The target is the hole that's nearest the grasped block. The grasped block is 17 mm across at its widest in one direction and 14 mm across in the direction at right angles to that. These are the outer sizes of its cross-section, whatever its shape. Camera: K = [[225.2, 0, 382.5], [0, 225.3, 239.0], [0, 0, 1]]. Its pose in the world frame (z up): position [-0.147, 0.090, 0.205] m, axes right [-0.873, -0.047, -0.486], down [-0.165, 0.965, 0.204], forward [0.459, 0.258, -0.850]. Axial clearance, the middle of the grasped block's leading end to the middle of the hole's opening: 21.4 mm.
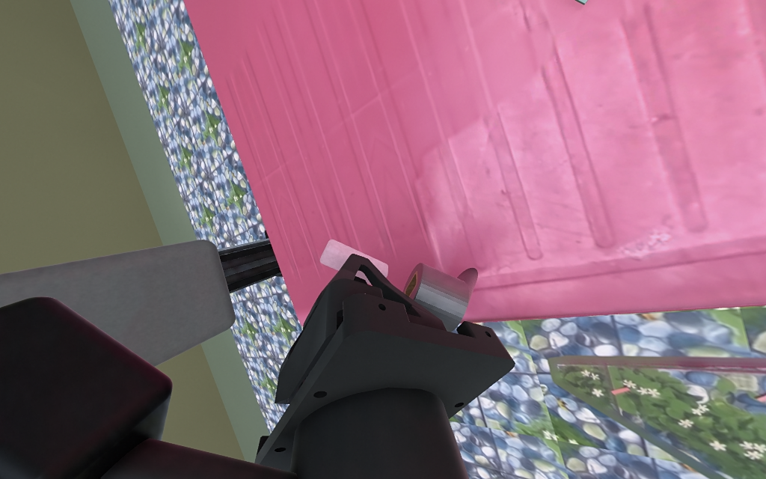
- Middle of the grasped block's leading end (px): (384, 276)
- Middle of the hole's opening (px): (410, 287)
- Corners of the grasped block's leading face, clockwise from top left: (389, 264), (388, 275), (378, 288), (379, 277)
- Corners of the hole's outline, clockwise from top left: (416, 272), (416, 284), (404, 303), (405, 290)
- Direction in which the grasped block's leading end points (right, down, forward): [0.88, 0.43, 0.22]
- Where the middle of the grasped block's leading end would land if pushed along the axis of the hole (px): (408, 287)
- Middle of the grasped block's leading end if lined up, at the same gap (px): (385, 276)
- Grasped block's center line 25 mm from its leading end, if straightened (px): (354, 263)
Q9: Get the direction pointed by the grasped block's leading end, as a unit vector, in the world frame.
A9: [-0.73, 0.43, -0.53]
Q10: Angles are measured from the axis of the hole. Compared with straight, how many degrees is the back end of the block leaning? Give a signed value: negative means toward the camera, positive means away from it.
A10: -10.2°
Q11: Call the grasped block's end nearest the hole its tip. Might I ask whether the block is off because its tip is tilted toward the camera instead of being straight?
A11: No
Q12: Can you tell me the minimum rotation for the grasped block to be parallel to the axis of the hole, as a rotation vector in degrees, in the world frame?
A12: [1, 9, 6]
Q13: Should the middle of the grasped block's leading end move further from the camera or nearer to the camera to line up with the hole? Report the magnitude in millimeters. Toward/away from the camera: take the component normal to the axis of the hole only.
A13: Hard to tell from this view: somewhere between 9.0 mm nearer and 5.0 mm further. I'd look again from closer, or from another side.
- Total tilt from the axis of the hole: 10.2°
